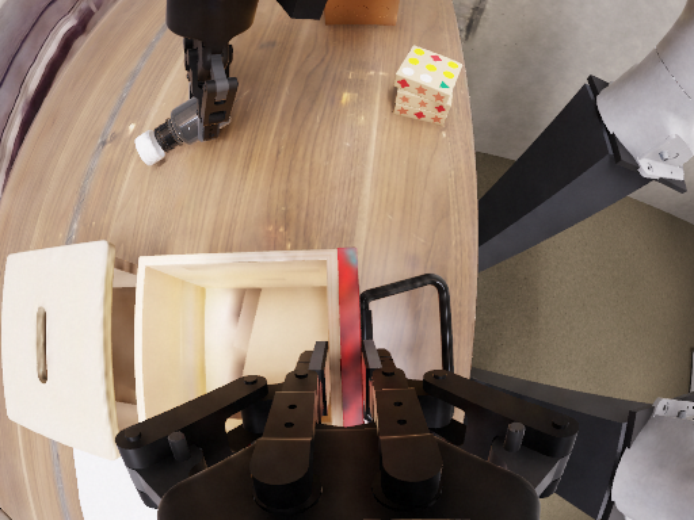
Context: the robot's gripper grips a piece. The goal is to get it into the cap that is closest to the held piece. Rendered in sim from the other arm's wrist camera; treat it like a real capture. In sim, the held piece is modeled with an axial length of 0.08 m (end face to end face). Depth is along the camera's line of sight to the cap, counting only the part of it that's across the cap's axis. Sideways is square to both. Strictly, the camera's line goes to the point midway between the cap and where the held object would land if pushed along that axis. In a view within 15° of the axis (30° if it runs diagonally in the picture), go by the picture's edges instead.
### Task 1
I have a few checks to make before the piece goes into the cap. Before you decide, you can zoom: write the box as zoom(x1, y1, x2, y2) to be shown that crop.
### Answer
zoom(90, 90, 230, 230)
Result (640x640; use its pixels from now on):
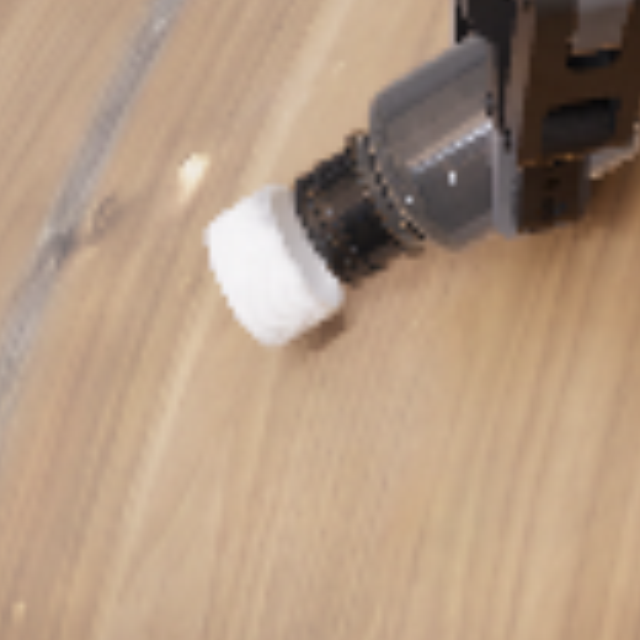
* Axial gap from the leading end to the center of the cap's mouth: 5.5 mm
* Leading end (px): [326, 233]
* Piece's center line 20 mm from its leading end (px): [392, 189]
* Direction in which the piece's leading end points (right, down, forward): [-0.89, 0.45, -0.03]
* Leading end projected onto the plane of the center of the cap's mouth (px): [307, 244]
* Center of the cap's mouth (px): [305, 246]
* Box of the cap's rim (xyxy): [270, 187, 339, 305]
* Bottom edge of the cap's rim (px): [336, 304]
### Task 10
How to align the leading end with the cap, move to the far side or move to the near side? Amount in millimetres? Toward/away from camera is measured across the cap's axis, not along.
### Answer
Can't tell exactly from this view: probably between 13.0 mm to the near side and 11.0 mm to the far side. I'd look again from closer, or from another side.
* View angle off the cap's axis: 75 deg
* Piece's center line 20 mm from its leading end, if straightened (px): [395, 192]
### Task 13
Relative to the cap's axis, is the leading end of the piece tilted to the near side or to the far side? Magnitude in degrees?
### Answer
3 deg to the far side
